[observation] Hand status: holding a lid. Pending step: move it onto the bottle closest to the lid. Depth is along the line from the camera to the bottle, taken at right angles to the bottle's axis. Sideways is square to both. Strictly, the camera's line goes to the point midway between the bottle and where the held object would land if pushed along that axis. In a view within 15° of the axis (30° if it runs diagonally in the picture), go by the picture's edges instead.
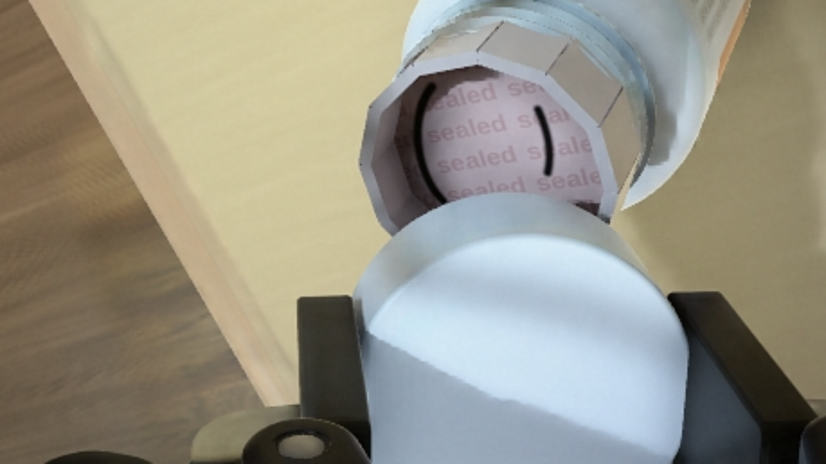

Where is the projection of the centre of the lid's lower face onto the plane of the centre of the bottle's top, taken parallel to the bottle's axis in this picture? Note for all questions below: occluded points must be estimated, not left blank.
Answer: (524, 301)
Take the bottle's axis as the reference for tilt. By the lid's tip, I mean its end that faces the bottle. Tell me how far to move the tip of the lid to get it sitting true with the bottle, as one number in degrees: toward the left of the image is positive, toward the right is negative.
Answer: -18°
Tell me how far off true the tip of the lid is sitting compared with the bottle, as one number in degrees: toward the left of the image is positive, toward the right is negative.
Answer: 18°
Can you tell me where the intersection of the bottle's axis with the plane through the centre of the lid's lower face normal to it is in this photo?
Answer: (457, 214)
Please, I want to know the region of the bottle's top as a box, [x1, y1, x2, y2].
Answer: [358, 50, 618, 294]
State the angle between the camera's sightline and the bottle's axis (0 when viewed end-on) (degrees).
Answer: 32
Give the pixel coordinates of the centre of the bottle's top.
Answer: (483, 178)
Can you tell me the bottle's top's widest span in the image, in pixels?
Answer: 269
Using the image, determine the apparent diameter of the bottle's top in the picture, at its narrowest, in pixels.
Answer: 226
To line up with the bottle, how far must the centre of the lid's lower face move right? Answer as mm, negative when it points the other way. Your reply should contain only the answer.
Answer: -14.3
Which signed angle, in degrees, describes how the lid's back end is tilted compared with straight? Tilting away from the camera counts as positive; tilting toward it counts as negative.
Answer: -21°
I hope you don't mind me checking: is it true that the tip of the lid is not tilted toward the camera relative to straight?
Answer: Yes
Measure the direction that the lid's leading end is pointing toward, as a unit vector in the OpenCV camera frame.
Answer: [-0.02, -0.27, 0.96]
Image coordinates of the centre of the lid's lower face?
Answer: (501, 343)
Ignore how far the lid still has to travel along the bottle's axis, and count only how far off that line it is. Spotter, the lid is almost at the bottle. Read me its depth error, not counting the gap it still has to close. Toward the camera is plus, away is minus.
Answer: -14.3 mm
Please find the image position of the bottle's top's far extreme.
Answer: (427, 271)
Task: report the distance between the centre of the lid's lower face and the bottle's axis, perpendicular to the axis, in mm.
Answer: 20.2
